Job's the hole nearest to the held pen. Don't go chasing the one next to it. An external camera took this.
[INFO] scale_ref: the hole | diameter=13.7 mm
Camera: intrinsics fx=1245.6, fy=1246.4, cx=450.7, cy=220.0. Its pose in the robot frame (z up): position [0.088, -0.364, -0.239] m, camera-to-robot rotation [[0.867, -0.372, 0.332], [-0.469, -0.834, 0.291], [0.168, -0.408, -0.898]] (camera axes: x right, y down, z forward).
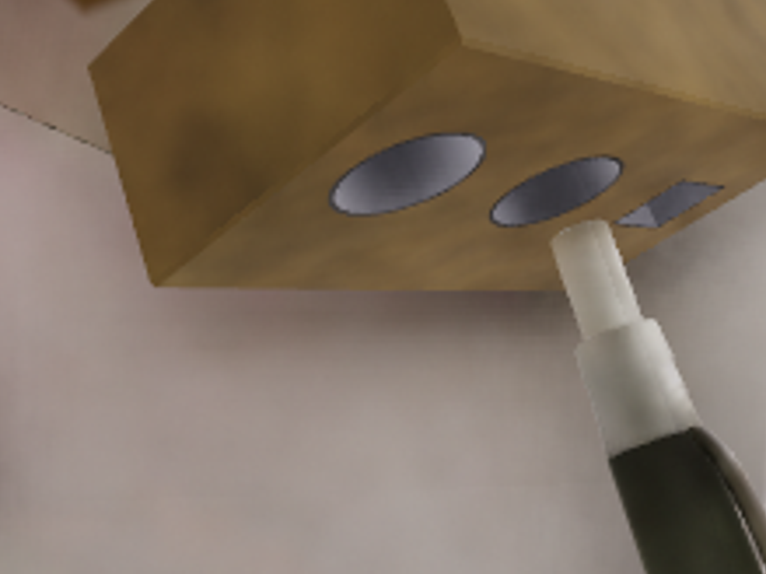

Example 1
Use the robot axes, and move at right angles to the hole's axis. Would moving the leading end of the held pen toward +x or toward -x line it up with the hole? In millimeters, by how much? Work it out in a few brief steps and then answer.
Move to the right ≈ -0.4 mm, along [0.91, -0.13, 0.39]
Move away from the viewer ≈ -0.4 mm, along [0.39, -0.06, -0.92]
x: -0.4 × 0.91 + -0.4 × 0.39 = -0.5 mm
Answer: -x, 0.5 mm
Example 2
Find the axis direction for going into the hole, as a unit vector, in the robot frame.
[0.14, 0.99, 0.00]
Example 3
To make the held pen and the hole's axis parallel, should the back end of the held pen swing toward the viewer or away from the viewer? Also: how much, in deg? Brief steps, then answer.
If it were straight, the held pen would be seen about 73° from end-on
It's seen about 76° from end-on
Its back end leans 76 - 73 = 3° away from the viewer, so its leading end points toward the viewer
Answer: toward, 3°
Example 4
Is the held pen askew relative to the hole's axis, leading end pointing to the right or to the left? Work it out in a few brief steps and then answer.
Leading end at [577, 230]
30 mm back along its center line: [685, 520]
If it were straight, that would be at [698, 515]
The difference has a component of 14.3 px to the left
At about 10.72 px/mm, that's 14.3 / 10.72 = 1.3 mm
Its back end leans asin(1.3 / 30) = 2° that way, so its leading end points to the right
Answer: right
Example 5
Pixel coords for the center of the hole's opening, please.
[556, 192]
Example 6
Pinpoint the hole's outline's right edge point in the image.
[619, 166]
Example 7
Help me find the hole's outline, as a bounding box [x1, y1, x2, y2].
[494, 158, 619, 224]
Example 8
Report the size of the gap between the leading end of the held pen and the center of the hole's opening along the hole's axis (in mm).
4.4 mm
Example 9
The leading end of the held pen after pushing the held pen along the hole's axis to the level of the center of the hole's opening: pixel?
[561, 192]
